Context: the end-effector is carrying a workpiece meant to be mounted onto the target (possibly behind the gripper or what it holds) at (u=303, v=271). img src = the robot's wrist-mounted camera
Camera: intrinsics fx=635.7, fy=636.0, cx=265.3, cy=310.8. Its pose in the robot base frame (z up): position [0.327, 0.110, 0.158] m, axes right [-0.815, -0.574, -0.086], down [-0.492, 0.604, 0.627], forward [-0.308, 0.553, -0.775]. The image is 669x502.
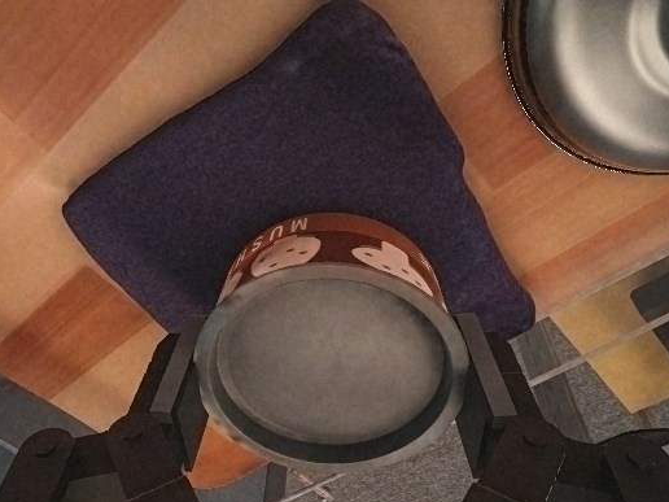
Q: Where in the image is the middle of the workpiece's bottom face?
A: (329, 309)
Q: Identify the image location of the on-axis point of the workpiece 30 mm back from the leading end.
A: (327, 379)
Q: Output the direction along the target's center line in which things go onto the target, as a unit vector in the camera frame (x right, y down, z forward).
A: [0.09, -0.63, 0.77]
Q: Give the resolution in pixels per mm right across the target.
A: 3.5
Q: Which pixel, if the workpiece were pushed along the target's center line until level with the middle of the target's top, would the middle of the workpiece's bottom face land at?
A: (329, 297)
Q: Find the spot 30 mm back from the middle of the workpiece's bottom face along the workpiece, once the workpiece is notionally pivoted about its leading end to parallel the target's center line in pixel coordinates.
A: (328, 385)
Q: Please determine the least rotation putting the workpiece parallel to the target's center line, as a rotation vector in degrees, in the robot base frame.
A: [-2, -3, 0]
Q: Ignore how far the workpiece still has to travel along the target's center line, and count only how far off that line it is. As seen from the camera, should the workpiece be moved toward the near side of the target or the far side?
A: near
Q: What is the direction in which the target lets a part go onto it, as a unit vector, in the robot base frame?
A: [0.00, 0.00, -1.00]
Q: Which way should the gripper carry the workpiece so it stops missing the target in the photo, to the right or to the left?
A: It should carry it to the left.
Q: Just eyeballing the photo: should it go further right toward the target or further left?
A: It should go further left.
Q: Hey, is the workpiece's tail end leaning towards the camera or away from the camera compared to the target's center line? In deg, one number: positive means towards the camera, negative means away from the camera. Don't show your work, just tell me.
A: 3.7
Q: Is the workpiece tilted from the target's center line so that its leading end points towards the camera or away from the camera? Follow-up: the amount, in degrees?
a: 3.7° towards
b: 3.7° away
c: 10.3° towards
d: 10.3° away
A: b
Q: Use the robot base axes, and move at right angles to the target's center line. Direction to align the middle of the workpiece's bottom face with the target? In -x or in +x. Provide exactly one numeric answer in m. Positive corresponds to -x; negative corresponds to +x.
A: -0.012
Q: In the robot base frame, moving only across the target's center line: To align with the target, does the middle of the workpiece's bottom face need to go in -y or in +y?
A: -y
